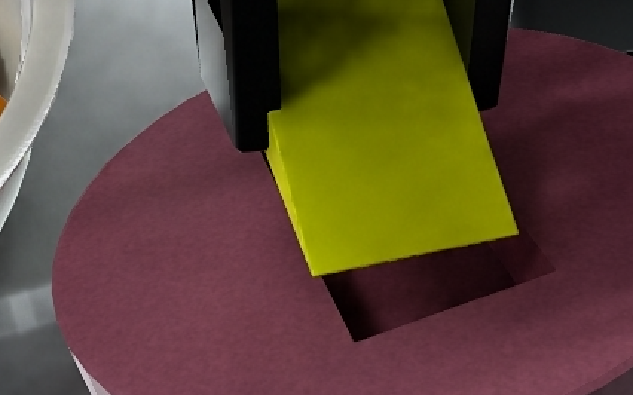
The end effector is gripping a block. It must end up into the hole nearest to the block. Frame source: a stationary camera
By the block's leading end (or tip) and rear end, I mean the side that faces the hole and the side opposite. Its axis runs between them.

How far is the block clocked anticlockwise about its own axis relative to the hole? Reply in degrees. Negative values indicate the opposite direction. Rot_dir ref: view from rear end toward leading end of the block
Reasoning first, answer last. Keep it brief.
Across its leading end, its midline runs from (258, 136) to (446, 103)
Matched to the hole, that would run from (259, 138) to (445, 102)
So it's rolled about 2° clockwise
So: -2
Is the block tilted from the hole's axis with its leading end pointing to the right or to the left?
Left
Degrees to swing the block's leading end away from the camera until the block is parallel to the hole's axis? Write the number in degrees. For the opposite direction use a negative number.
-8
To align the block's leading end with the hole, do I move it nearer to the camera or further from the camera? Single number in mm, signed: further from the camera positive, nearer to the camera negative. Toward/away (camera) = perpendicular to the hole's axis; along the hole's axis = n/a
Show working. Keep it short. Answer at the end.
Leading end at (354, 119), hole at (387, 192)
Gap along the axis ≈ 12.7 mm
Pushed straight in, it lands at (368, 188)
Its miss has a component of 8.5 px further from the camera
Scale that way ≈ 3.61 px/mm
Offset = 8.5 / 3.61 = 2.4 mm
So: -2.4
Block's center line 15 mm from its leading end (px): (355, 35)
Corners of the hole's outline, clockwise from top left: (250, 130), (412, 79), (558, 271), (354, 342)
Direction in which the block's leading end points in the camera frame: [-0.04, 0.64, 0.77]
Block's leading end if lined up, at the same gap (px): (374, 124)
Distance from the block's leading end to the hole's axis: 3.7 mm
